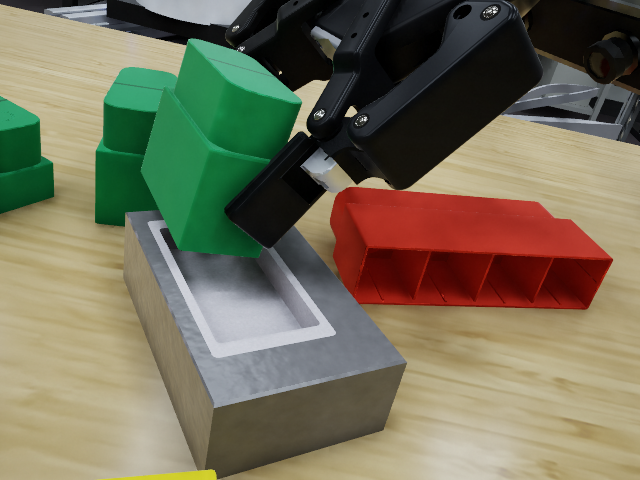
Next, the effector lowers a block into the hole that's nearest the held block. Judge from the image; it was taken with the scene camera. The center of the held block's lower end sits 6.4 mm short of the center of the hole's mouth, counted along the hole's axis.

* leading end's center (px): (196, 211)
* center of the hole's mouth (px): (234, 273)
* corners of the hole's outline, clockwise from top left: (158, 228), (246, 221), (321, 324), (217, 344)
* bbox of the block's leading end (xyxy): [139, 170, 260, 258]
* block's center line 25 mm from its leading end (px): (214, 153)
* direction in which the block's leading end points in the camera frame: [-0.36, 0.85, 0.39]
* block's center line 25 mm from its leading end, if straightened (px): (202, 153)
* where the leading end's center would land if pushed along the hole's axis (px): (194, 225)

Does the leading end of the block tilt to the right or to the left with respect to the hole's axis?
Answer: left

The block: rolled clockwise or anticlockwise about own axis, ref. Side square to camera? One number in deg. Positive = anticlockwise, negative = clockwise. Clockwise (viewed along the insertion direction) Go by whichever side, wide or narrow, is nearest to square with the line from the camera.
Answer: 24

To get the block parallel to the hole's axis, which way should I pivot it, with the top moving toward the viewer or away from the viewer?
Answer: toward

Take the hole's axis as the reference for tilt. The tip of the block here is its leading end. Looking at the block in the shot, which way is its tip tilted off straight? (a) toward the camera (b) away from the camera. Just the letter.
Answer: a

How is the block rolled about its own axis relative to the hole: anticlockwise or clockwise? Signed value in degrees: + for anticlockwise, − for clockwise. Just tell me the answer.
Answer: -2

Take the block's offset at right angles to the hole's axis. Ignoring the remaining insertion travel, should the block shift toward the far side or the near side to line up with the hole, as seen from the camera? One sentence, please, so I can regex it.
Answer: It should shift toward the near side.
